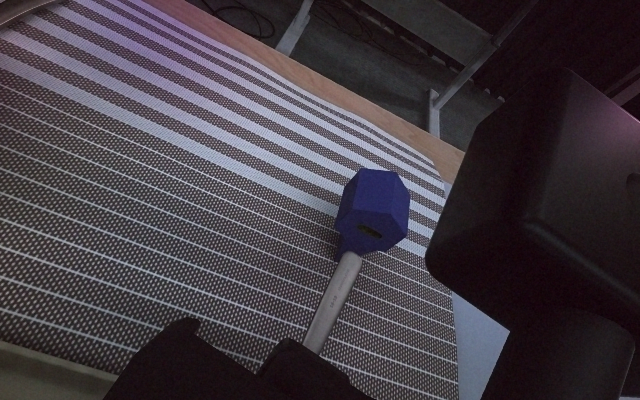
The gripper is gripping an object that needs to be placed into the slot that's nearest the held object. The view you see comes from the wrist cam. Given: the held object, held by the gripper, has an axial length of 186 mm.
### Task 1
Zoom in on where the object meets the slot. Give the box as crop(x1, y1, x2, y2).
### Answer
crop(280, 210, 430, 360)
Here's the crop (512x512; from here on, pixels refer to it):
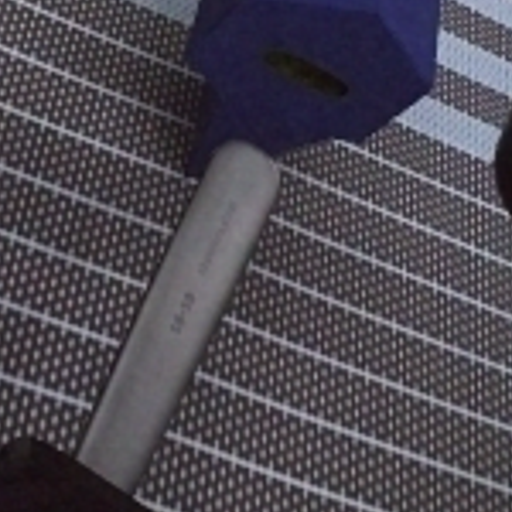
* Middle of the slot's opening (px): [306, 73]
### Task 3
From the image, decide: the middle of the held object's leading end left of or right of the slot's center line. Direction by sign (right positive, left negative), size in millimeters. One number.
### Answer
-5.9
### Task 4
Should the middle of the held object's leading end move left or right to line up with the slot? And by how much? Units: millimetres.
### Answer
Right, 5.9 mm
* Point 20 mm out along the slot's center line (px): [290, 167]
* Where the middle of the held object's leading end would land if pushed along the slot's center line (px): [274, 65]
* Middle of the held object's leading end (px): [258, 148]
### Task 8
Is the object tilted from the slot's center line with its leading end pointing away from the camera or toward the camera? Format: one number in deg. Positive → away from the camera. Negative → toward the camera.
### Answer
1
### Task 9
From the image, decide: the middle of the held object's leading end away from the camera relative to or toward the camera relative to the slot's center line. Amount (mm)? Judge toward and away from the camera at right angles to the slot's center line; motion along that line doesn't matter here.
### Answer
Toward, 0.5 mm
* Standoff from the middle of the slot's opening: 17.8 mm
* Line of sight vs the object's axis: 56 degrees
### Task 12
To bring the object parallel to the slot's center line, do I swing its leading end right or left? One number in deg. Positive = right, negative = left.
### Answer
-12
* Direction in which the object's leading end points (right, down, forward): [0.42, -0.66, 0.62]
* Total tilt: 12 degrees
